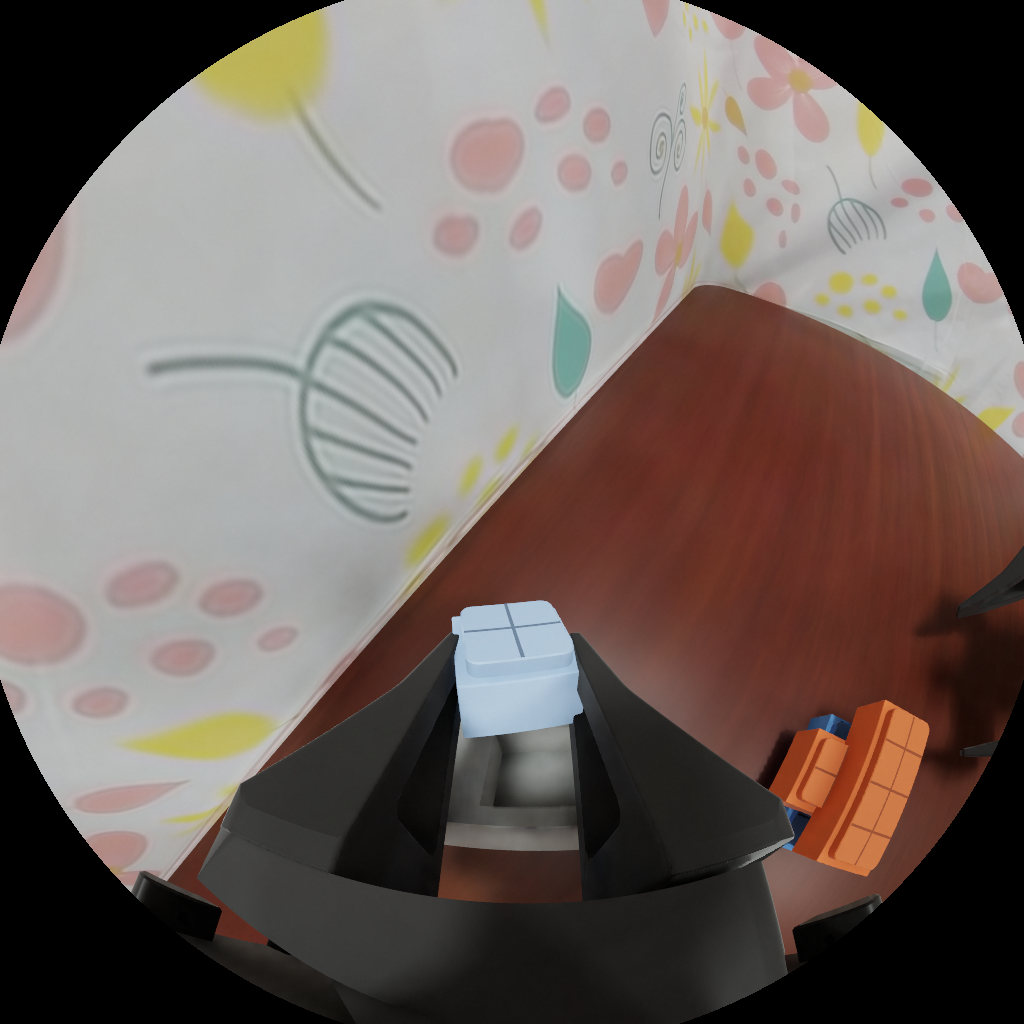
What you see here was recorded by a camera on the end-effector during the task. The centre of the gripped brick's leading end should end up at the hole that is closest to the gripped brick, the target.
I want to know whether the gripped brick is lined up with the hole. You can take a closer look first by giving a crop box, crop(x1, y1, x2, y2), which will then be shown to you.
crop(390, 620, 660, 890)
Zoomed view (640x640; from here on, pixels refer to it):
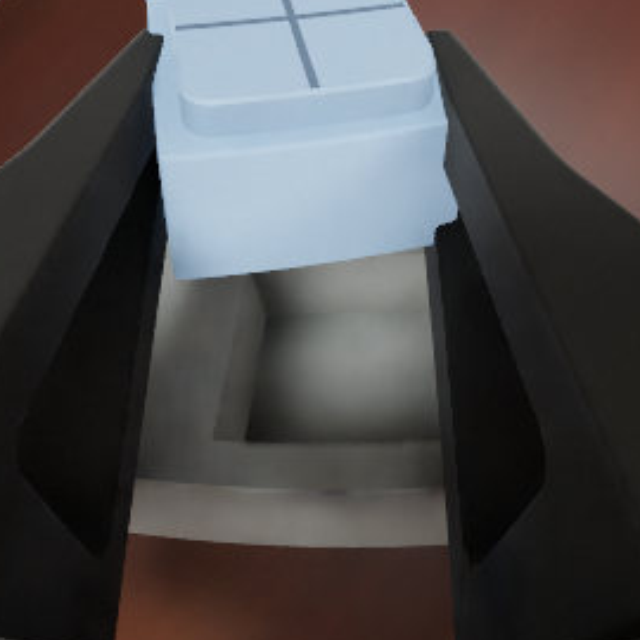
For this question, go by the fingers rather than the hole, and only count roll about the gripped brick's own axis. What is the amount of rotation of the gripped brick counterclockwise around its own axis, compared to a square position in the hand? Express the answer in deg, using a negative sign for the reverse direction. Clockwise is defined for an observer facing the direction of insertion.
+12
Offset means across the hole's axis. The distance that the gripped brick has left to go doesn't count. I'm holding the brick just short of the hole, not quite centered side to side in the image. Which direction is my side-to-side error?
Leftward.
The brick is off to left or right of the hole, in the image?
Left
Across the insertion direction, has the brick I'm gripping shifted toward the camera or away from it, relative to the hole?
It has shifted away from the camera.
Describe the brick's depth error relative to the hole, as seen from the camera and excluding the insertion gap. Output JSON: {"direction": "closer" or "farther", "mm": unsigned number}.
{"direction": "farther", "mm": 8.9}
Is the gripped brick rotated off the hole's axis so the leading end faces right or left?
Left
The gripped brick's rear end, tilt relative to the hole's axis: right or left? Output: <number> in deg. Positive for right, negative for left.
+10
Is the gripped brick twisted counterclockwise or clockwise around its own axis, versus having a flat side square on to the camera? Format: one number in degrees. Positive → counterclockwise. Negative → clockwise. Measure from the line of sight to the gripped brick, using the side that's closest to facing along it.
+10
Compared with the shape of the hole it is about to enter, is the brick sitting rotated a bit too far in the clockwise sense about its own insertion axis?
No
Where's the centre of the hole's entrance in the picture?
[348, 344]
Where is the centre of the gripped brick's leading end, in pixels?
[292, 172]
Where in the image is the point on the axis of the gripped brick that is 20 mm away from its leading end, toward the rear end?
[291, 46]
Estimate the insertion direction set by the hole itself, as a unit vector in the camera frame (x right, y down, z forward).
[0.18, 0.94, 0.28]
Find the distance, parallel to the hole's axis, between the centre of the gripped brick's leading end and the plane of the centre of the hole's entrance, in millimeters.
27.6 mm
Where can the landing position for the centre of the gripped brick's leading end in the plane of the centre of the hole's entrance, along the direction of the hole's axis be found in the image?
[326, 300]
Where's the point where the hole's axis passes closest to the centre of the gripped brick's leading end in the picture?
[316, 218]
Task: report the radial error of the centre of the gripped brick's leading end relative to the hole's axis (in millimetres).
9.0 mm
